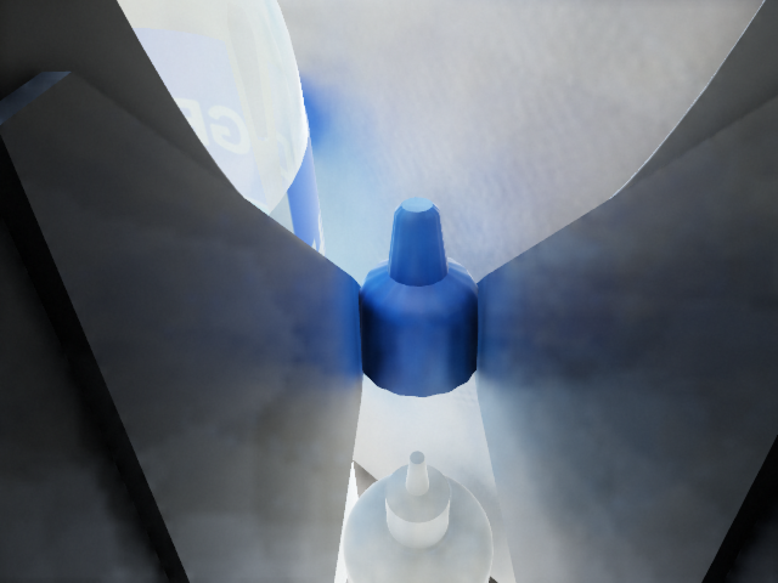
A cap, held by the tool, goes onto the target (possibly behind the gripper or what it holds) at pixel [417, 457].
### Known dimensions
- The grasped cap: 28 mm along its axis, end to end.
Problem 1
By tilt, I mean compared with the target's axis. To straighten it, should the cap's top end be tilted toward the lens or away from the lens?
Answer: Toward the lens, 9 degrees.
